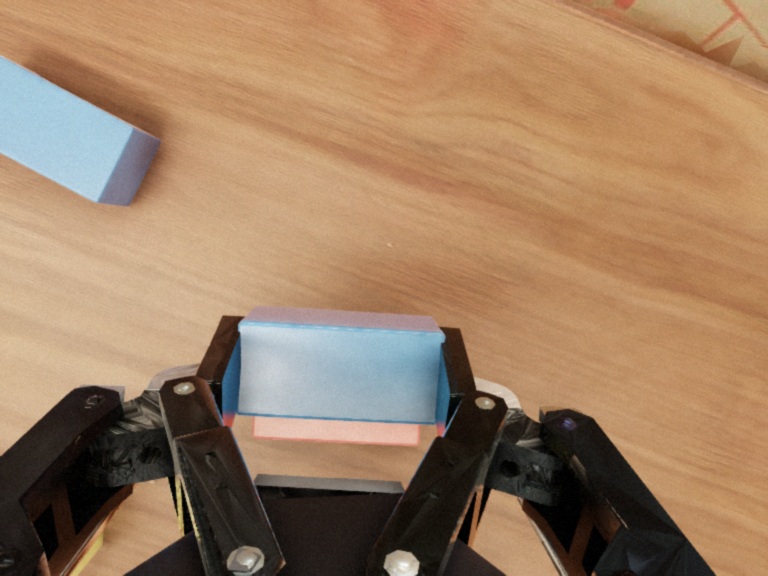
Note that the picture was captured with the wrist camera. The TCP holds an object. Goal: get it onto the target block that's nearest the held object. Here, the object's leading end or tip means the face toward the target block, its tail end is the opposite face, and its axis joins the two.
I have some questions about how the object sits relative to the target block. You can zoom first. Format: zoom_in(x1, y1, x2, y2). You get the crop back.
zoom_in(170, 150, 540, 520)
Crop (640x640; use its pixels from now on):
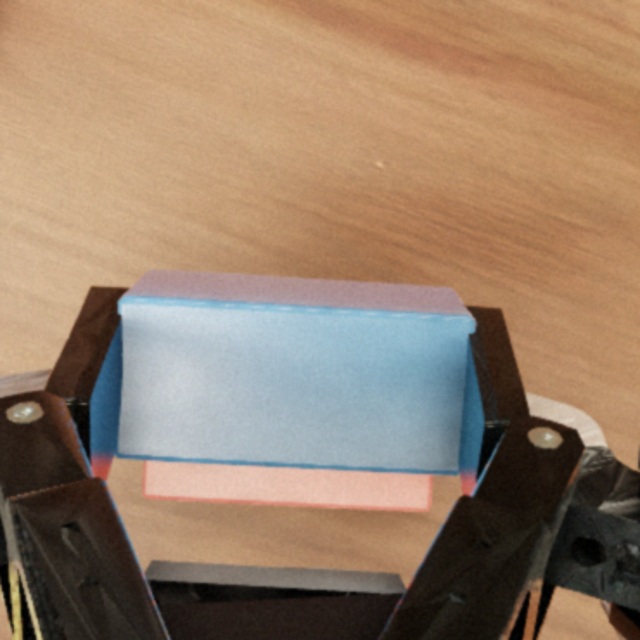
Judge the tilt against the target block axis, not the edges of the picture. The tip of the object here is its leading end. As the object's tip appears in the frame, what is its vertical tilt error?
Tip tilted up
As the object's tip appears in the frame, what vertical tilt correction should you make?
Tip tilted down
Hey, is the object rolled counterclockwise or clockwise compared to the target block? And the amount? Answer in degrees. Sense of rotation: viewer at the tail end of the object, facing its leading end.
Clockwise, 1°
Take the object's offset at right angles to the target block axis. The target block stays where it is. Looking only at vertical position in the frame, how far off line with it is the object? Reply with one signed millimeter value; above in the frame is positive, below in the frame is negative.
+21 mm
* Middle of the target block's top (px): (289, 438)
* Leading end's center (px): (297, 348)
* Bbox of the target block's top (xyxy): [140, 361, 439, 513]
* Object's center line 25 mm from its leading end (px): (294, 381)
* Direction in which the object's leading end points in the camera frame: [-0.05, -0.12, 0.99]
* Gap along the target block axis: 10 mm
